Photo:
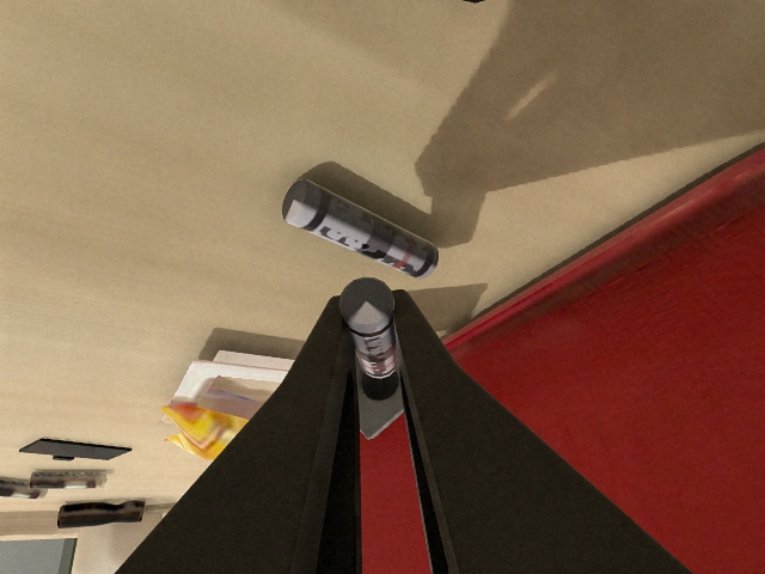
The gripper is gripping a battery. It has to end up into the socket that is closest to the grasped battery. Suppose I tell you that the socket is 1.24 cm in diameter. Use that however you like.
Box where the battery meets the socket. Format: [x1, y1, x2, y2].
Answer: [310, 300, 440, 430]
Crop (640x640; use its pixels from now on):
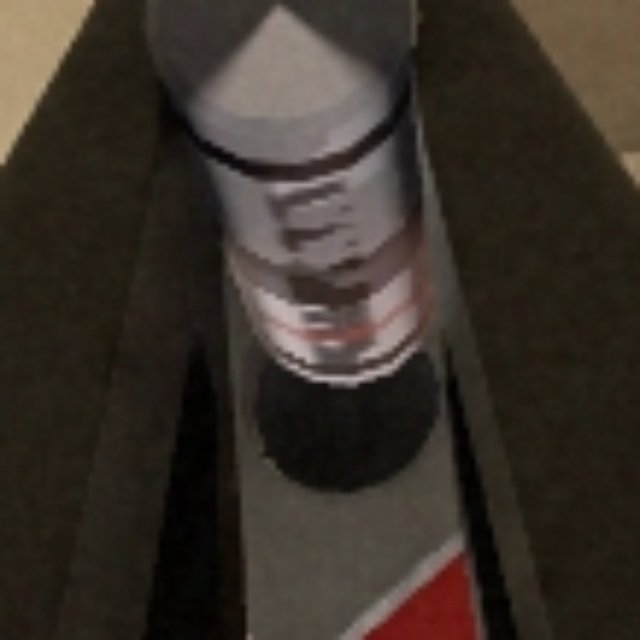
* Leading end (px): [344, 295]
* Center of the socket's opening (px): [339, 389]
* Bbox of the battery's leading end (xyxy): [250, 204, 438, 389]
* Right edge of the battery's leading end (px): [439, 294]
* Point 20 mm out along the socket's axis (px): [320, 355]
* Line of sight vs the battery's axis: 15 degrees
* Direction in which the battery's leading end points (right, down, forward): [0.05, 0.38, 0.92]
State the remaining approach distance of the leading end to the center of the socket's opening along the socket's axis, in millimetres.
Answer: Can't tell exactly from nearly end-on: roughly 9 to 26 mm. A side view would help.
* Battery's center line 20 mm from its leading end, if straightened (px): [322, 238]
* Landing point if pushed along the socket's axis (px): [362, 342]
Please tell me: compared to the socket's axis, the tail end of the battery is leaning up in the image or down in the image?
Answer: Up
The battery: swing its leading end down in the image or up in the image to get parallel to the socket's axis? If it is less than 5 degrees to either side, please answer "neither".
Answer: Up
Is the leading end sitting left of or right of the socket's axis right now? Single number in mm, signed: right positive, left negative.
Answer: 1.4
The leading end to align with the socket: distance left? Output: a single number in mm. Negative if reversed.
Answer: 1.4
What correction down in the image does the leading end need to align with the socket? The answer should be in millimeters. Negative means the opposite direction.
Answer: 2.9
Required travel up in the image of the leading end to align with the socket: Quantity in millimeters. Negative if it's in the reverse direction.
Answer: -2.9
